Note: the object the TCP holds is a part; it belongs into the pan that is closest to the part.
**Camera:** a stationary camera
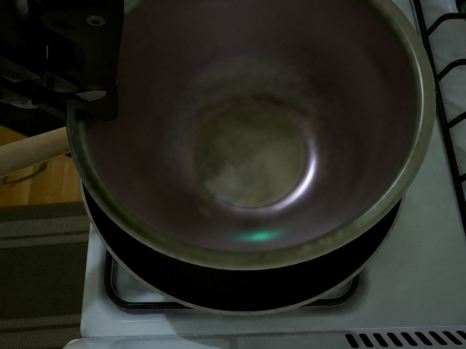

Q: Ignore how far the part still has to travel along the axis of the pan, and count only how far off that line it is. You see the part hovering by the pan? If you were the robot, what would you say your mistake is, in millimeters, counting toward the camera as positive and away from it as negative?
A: +25 mm
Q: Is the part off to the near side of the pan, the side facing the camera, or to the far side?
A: near
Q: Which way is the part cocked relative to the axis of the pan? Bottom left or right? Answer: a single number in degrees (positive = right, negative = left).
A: 3
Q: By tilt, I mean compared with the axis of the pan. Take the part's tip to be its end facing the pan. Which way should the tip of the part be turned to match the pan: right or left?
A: Left
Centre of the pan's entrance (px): [243, 141]
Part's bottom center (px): [249, 154]
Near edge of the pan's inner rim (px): [236, 311]
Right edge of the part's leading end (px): [313, 155]
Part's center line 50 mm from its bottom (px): [247, 121]
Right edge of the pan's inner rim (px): [405, 146]
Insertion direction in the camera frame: [0.02, 0.33, 0.94]
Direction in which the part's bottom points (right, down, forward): [0.07, 0.34, 0.94]
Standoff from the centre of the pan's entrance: 34 mm
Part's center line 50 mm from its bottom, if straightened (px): [251, 122]
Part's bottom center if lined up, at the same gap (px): [243, 122]
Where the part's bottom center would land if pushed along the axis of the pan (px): [248, 170]
